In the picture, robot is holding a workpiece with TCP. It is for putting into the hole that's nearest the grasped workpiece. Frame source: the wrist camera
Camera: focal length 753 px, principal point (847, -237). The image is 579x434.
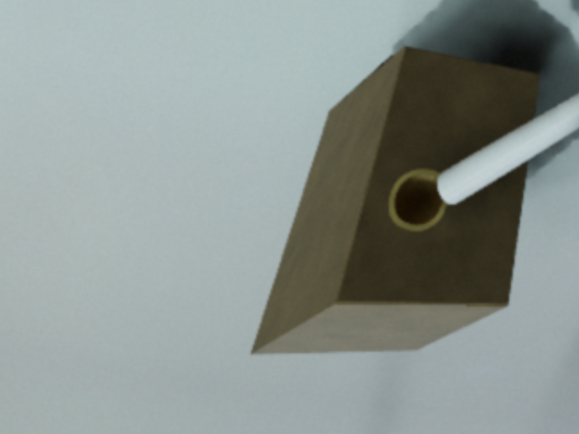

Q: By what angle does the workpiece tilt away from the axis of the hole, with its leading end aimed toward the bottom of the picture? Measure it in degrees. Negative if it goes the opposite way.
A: 17
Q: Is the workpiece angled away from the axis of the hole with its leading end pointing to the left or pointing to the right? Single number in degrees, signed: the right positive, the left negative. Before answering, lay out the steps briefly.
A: Leading end at (449, 187)
30 mm back along its center line: (558, 122)
If it were straight, that would be at (517, 143)
The difference has a component of 37.9 px to the right
At about 4.21 px/mm, that's 37.9 / 4.21 = 9.0 mm
Its tail end leans asin(9.0 / 30) = 17° that way, so its leading end points to the left
Final answer: -17
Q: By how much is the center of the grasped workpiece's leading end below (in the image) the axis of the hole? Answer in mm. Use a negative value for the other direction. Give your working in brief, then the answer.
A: Leading end at (449, 187), hole at (420, 198)
Gap along the axis ≈ 14.9 mm
Pushed straight in, it lands at (419, 207)
Its miss has a component of 8.4 px toward the bottom of the picture
Scale that way ≈ 4.78 px/mm
Offset = 8.4 / 4.78 = 1.8 mm
Final answer: 1.8
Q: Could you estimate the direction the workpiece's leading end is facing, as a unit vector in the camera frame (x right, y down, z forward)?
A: [-0.86, 0.52, 0.02]
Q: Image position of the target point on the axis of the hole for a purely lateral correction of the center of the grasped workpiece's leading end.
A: (450, 178)
